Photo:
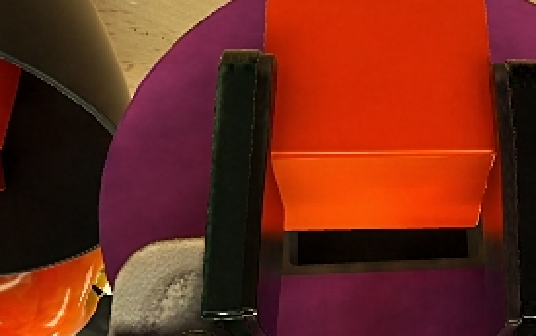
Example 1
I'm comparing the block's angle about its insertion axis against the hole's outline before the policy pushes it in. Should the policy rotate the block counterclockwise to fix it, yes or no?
Yes.

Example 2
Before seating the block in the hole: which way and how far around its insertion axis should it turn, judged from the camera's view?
counterclockwise 1.5°

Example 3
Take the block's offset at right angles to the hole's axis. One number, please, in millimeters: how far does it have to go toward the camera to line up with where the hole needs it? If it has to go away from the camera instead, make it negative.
-1.9 mm

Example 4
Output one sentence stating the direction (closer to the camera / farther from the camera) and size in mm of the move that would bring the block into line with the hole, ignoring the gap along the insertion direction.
Move it 1.9 mm farther from the camera.

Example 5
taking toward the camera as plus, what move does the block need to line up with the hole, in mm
-1.9 mm

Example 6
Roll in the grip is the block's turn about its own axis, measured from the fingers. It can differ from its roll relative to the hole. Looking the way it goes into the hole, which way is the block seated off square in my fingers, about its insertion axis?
Counterclockwise

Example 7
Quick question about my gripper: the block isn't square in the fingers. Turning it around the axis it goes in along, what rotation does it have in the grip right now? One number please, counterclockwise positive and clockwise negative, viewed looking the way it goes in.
1.6°

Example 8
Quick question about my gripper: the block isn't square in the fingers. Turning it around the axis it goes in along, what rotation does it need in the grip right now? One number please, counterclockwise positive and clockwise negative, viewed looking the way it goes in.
-1.6°
